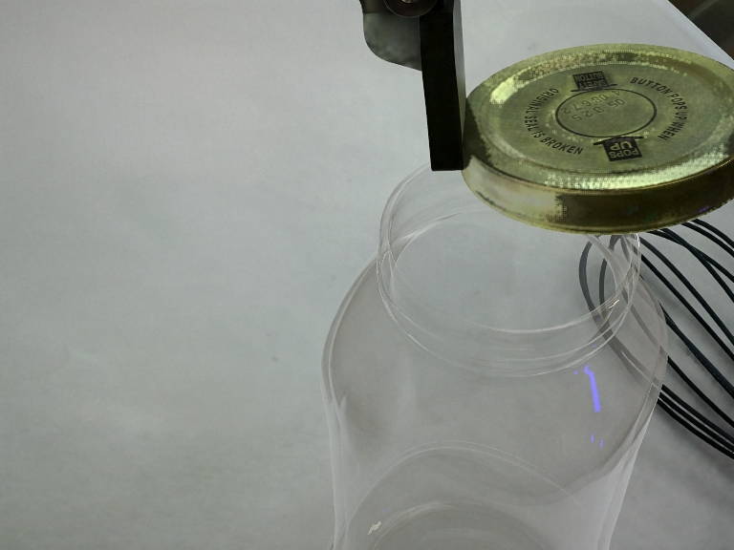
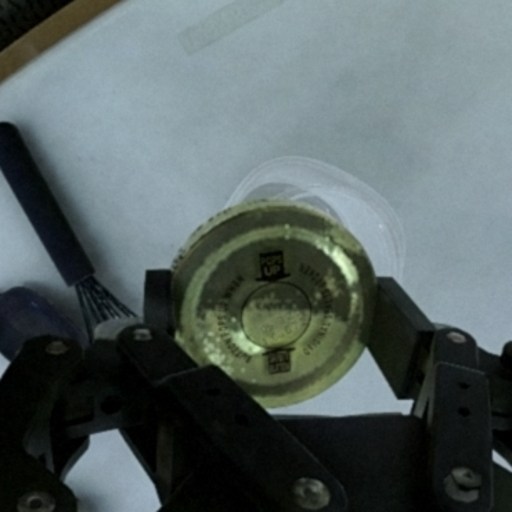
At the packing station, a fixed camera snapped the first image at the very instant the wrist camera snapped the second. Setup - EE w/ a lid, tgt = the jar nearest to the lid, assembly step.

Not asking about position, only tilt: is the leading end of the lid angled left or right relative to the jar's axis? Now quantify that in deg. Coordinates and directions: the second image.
8.0° left
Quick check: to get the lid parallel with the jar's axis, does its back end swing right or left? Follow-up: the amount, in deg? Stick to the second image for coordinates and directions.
8.0° left
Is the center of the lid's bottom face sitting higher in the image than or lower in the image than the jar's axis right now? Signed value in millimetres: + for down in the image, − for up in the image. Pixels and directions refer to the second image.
7.3
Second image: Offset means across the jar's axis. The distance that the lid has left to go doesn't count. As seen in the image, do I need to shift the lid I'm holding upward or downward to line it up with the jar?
upward
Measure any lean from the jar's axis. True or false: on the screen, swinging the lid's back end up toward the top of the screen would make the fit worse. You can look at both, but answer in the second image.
False
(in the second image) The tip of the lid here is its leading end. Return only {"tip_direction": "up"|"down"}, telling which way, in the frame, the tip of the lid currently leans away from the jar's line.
{"tip_direction": "up"}
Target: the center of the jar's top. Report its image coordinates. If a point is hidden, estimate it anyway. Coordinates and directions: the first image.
(510, 232)
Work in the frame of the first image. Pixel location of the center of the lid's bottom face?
(608, 152)
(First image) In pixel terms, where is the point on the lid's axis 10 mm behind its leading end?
(607, 113)
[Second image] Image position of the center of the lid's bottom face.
(268, 302)
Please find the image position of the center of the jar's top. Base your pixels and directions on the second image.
(322, 273)
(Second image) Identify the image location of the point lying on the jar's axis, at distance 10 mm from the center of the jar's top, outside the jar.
(328, 276)
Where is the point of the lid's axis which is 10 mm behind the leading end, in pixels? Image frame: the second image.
(275, 315)
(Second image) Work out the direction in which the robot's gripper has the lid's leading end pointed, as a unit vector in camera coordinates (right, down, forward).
[-0.01, -0.37, 0.93]
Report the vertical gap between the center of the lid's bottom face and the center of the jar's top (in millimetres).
19.1
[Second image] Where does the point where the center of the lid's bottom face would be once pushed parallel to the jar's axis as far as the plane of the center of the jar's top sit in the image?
(264, 293)
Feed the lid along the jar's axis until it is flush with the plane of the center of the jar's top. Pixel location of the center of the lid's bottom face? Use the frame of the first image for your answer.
(596, 212)
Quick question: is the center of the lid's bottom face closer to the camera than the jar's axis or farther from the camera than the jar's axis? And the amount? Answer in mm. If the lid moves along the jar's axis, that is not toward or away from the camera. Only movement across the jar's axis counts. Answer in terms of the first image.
10.2 mm farther
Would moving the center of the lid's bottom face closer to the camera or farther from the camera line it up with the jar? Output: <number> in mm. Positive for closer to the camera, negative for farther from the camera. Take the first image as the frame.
10.2
